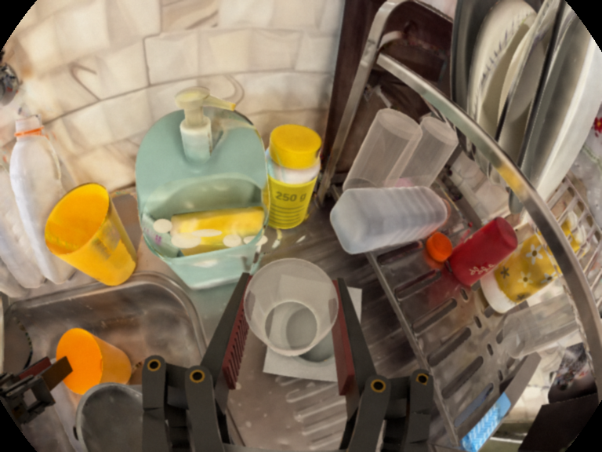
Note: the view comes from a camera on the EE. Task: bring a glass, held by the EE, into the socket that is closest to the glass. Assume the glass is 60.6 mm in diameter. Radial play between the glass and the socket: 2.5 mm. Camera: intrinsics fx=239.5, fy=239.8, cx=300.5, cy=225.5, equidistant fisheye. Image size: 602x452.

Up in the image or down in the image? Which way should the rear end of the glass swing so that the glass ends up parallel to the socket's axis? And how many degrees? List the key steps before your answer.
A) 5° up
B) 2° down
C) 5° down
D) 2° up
Leading end at (291, 326)
50 mm back along its center line: (291, 320)
If it were straight, that would be at (299, 316)
The difference has a component of 4.7 px down in the image
At about 1.16 px/mm, that's 4.7 / 1.16 = 4.1 mm
Its rear end leans asin(4.1 / 50) = 5° that way, so its leading end points up in the image
Answer: A
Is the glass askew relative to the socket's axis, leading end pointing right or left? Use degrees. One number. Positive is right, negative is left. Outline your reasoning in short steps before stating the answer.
Leading end at (291, 326)
50 mm back along its center line: (291, 320)
If it were straight, that would be at (299, 316)
The difference has a component of 8.2 px left
At about 1.2 px/mm, that's 8.2 / 1.2 = 6.8 mm
Its rear end leans asin(6.8 / 50) = 8° that way, so its leading end points right
Answer: 8
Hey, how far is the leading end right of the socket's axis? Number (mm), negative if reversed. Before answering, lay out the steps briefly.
Leading end at (291, 326), socket at (317, 331)
Gap along the axis ≈ 4.5 mm
Pushed straight in, it lands at (290, 327)
Its miss has a component of 26.5 px left
Scale that way ≈ 0.94 px/mm
Offset = 26.5 / 0.94 = 28.2 mm
Answer: -28.2
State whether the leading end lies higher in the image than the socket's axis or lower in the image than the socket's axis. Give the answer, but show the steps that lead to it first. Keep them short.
Leading end at (291, 326), socket at (317, 331)
Gap along the axis ≈ 4.5 mm
Pushed straight in, it lands at (290, 327)
Its miss has a component of 3.7 px up in the image
Scale that way ≈ 0.92 px/mm
Offset = 3.7 / 0.92 = 4.0 mm
Answer: higher
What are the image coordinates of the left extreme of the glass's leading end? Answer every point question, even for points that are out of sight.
(261, 325)
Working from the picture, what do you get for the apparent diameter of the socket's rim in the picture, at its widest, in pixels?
61
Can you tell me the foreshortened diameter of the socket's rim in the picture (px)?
59
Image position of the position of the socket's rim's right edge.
(346, 331)
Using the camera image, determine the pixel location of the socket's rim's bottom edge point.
(317, 362)
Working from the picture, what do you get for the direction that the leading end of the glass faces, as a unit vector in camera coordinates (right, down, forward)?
[-0.04, 0.50, 0.87]
